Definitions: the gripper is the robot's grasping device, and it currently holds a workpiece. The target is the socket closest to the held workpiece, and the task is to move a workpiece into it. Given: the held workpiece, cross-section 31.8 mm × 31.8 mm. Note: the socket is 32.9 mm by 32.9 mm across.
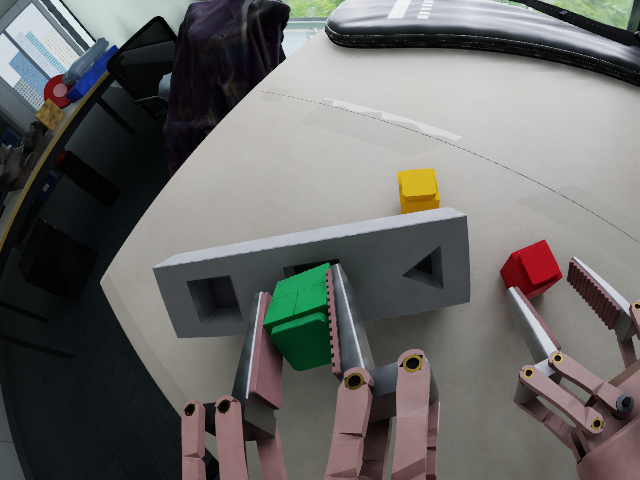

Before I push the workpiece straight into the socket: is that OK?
Not yet. Tilt the workpiece's rear end 4 degrees left and 8 degrees toward the camera, pivoting on its leading end. Twist it 14 degrees clockwise, as seen from its rear end. Then push it straight in.
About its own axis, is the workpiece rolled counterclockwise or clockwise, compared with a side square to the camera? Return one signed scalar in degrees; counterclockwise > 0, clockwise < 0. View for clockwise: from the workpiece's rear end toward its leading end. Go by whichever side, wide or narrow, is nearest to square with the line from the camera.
+32
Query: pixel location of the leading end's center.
(314, 295)
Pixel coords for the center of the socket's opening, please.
(315, 289)
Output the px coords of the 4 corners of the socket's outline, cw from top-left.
(282, 267), (338, 258), (347, 310), (294, 316)
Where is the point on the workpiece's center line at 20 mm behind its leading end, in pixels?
(312, 316)
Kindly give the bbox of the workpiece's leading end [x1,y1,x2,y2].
[277, 262, 351, 323]
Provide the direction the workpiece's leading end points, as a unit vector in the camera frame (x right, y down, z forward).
[0.06, -0.39, 0.92]
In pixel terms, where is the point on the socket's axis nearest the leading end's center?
(314, 294)
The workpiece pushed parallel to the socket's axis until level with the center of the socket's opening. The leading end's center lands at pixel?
(316, 289)
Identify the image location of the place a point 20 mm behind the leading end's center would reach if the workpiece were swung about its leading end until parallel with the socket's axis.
(310, 311)
